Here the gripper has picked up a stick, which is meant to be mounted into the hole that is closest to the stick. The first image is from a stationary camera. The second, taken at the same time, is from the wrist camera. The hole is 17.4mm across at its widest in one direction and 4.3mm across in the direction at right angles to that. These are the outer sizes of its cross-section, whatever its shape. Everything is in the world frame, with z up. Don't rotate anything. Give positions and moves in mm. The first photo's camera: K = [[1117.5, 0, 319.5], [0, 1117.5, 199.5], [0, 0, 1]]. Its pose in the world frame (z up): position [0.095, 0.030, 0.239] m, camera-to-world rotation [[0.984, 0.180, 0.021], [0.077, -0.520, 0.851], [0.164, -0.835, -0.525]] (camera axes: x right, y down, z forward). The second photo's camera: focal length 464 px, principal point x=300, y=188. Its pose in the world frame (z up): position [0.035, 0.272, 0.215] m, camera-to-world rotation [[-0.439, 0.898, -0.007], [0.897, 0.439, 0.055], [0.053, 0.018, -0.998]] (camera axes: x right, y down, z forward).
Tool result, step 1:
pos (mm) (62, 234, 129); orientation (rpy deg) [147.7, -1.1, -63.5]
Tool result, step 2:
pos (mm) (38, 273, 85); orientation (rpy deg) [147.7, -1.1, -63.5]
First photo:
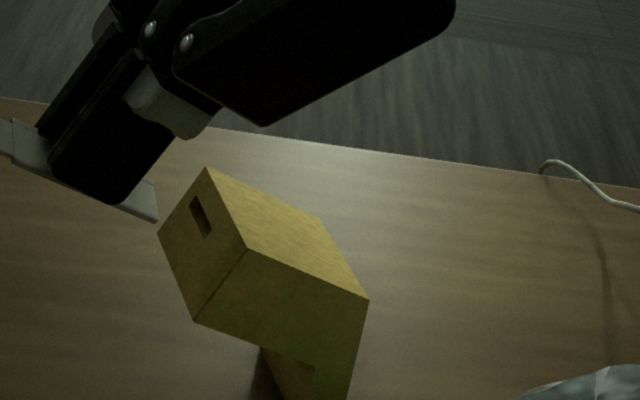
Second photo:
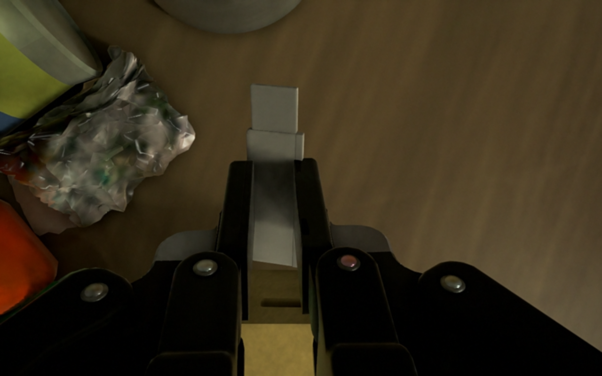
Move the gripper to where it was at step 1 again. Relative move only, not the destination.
(24, -39, 44)
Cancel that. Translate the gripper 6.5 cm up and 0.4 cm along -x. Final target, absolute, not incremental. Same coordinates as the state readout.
(34, 273, 150)
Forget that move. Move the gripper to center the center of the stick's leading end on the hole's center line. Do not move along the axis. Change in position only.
(-2, 4, 0)
